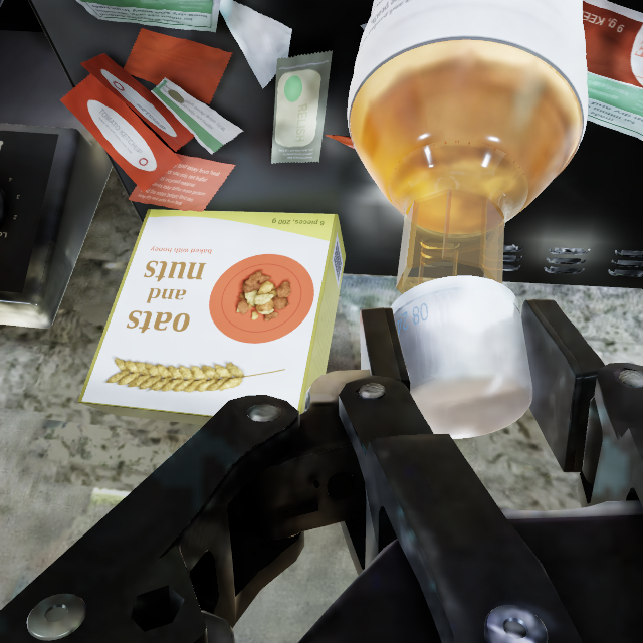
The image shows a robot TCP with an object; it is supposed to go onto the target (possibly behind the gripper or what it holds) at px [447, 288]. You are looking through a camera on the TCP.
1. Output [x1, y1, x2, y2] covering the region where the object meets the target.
[300, 210, 550, 460]
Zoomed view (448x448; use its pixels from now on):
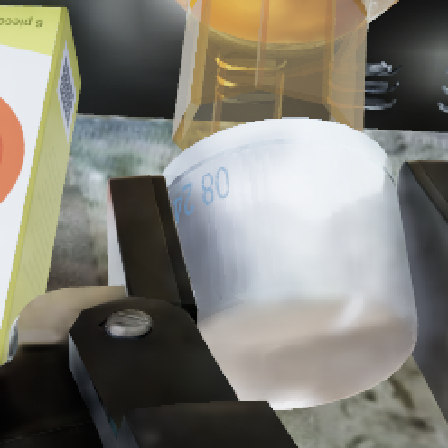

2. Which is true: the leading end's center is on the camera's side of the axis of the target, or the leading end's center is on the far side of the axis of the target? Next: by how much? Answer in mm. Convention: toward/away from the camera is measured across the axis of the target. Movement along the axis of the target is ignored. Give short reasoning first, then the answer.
Leading end at (272, 192), target at (265, 140)
Gap along the axis ≈ 10.7 mm
Pushed straight on, it lands at (276, 125)
Its miss has a component of 16.4 px towards the camera
Scale that way ≈ 4.23 px/mm
Offset = 16.4 / 4.23 = 3.9 mm
So: 3.9 mm to the camera's side

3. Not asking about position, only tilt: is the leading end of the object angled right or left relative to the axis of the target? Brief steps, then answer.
Leading end at (272, 192)
20 mm back along its center line: (290, 325)
If it were straight, that would be at (264, 330)
The difference has a component of 25.6 px right
At about 8.39 px/mm, that's 25.6 / 8.39 = 3.1 mm
Its tail end leans asin(3.1 / 20) = 9° that way, so its leading end points left
So: left

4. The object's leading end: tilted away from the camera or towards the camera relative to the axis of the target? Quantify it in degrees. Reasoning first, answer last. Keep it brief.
If it were straight, the object would be seen about 58° from end-on
It's seen about 54° from end-on
Its tail end leans 58 - 54 = 4° towards the camera, so its leading end points away from the camera
So: 4 degrees away

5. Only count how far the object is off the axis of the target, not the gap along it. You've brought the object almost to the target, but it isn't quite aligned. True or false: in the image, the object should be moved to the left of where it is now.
True

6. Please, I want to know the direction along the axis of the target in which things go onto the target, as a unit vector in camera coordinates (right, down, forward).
[0.14, -0.85, 0.51]

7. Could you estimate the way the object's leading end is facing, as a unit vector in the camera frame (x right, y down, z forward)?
[-0.01, -0.81, 0.59]
